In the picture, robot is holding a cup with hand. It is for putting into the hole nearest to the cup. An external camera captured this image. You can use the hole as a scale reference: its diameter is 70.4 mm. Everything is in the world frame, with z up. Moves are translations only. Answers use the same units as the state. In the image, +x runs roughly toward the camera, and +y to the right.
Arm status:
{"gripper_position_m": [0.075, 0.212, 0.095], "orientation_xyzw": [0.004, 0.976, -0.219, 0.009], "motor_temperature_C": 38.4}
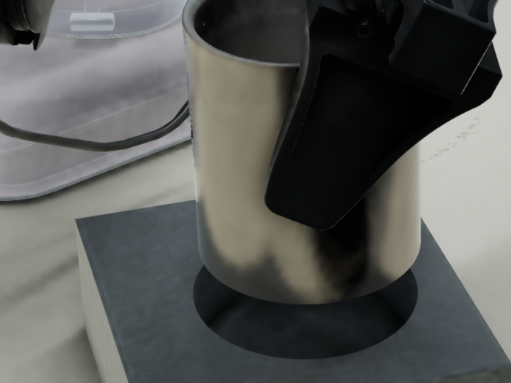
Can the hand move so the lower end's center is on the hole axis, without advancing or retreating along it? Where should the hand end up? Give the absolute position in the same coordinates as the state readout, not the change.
[0.081, 0.210, 0.095]

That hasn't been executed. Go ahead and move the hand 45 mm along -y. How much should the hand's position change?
[0.000, -0.045, 0.000]
